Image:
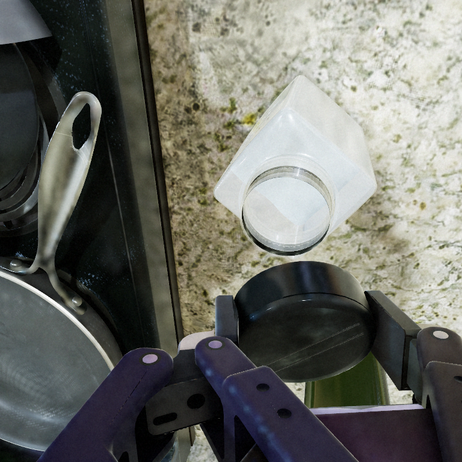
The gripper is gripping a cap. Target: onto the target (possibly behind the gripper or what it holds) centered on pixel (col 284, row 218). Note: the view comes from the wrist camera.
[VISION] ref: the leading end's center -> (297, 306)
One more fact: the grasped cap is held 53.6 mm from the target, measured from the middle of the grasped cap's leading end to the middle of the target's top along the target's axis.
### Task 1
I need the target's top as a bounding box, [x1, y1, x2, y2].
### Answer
[238, 174, 333, 258]
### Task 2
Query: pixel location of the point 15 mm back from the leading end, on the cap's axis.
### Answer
(303, 337)
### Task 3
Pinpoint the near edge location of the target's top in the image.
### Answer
(291, 174)
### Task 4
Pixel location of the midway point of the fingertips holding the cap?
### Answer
(297, 312)
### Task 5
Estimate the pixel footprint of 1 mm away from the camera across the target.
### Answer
1.7
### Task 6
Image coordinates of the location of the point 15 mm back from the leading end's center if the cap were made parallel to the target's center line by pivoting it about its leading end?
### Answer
(294, 331)
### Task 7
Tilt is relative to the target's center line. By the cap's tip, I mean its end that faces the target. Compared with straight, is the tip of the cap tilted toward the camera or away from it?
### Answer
The tip is tilted 10° toward the camera.
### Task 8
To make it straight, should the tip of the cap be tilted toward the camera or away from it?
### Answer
The tip should be tilted 10° away from the camera.
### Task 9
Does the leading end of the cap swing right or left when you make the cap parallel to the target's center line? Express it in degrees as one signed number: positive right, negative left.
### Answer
15
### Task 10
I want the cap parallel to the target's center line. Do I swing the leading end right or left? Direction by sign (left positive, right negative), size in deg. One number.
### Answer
-15
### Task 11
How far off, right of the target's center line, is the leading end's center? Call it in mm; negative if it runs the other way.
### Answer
12
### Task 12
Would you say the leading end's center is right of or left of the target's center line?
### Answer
Right
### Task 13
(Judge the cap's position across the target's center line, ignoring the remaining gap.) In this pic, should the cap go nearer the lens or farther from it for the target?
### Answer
Nearer
